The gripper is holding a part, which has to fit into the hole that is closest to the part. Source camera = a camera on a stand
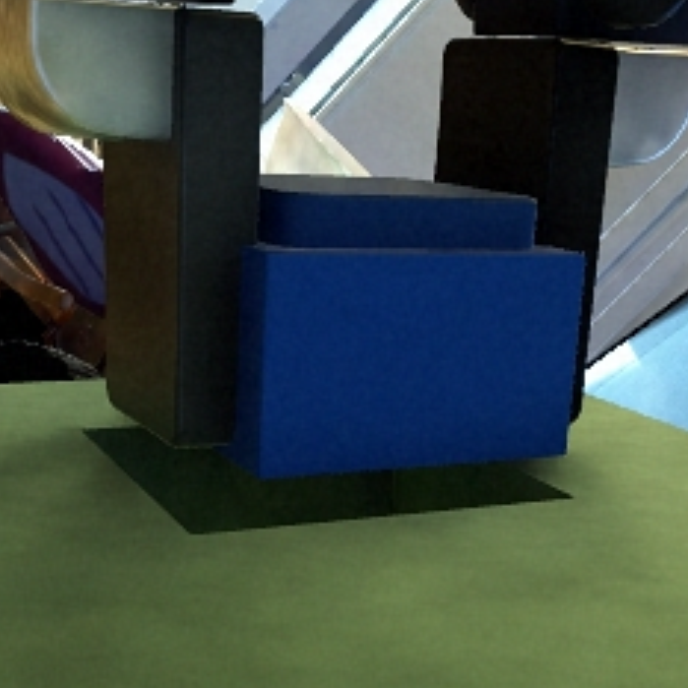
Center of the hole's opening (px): x=312, y=461
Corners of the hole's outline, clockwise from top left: x=79, y=429, x=397, y=410, x=576, y=498, x=191, y=535
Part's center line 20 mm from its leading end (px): x=354, y=225
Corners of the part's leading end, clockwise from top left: x=138, y=399, x=406, y=386, x=568, y=456, x=257, y=480
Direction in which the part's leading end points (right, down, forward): [-0.06, 0.96, 0.26]
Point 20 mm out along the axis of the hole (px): x=320, y=248
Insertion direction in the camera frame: [-0.04, 0.96, 0.27]
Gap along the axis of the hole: 1.5 mm
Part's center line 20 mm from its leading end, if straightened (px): x=351, y=224
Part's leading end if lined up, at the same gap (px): x=313, y=446
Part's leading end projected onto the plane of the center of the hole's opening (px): x=342, y=440

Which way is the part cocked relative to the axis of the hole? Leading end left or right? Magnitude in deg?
Left, 1 degree

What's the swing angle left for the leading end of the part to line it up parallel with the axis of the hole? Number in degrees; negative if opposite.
-1

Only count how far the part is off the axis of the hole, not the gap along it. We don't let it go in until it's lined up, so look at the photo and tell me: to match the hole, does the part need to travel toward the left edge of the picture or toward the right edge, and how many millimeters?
Toward the left edge, 2.8 mm

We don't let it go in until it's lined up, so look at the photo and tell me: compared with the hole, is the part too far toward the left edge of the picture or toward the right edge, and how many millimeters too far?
Toward the right edge, 2.8 mm

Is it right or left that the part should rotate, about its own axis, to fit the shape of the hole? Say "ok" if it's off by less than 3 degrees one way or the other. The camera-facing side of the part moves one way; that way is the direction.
ok

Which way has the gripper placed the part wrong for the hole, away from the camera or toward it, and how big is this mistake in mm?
Away from the camera, 8.6 mm.
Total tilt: 1 degree
